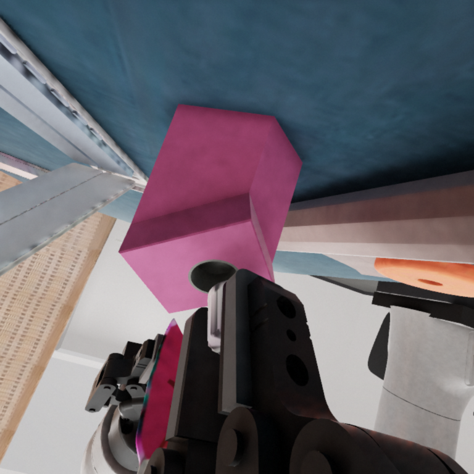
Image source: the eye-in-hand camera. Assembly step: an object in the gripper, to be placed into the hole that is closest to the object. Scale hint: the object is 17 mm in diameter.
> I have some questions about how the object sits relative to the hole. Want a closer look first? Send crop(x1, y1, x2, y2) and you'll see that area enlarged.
crop(170, 210, 310, 350)
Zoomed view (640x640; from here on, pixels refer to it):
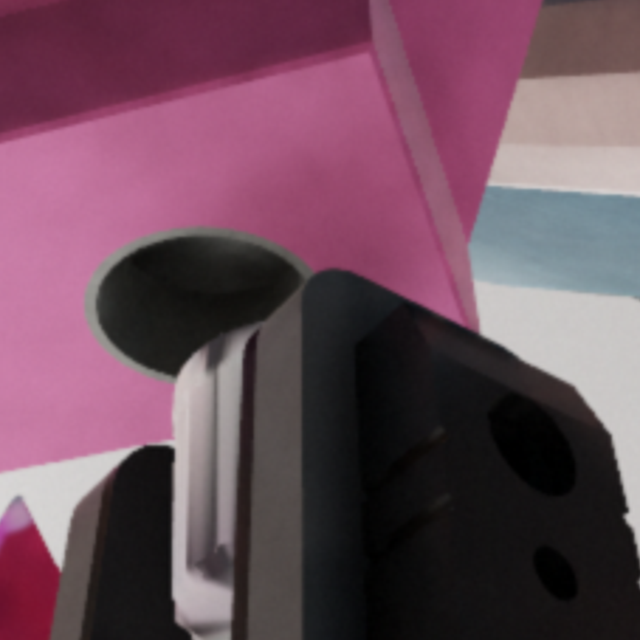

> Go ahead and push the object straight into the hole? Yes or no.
No. Swing the object's rear end 5° further from the camera, pivoting on its leading end. Move the object 6.8 mm to the left and 6.7 mm further from the camera. Then guide it straight in.

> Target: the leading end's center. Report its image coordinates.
(286, 399)

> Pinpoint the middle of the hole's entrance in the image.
(206, 312)

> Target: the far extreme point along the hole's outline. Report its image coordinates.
(206, 380)

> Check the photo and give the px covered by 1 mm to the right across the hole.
11.4

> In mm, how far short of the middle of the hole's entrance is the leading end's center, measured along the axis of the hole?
14.1 mm

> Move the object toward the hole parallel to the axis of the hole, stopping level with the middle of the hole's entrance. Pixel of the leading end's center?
(287, 262)

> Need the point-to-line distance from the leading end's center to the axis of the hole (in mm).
9.5
